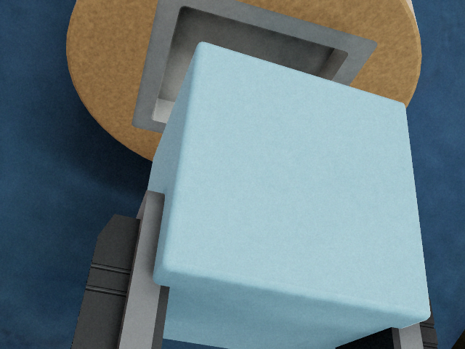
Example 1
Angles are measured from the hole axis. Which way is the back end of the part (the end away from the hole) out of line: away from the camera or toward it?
Away from the camera

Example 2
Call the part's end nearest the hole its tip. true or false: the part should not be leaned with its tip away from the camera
false

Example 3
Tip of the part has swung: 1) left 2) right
2

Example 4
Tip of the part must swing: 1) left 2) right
1

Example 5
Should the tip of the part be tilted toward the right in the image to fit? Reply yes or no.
no

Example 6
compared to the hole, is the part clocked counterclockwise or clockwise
clockwise

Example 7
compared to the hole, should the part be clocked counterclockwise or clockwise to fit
counterclockwise

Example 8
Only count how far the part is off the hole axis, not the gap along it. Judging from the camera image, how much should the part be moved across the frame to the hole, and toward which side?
8 mm toward the left

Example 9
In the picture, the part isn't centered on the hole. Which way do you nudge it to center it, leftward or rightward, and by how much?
Leftward, 8 mm

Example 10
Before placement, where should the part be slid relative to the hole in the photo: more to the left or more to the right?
It should be slid more to the left.

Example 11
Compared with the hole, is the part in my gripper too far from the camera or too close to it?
It's too close to the camera.

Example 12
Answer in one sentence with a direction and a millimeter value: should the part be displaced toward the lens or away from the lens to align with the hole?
It should be displaced 17 mm away from the lens.
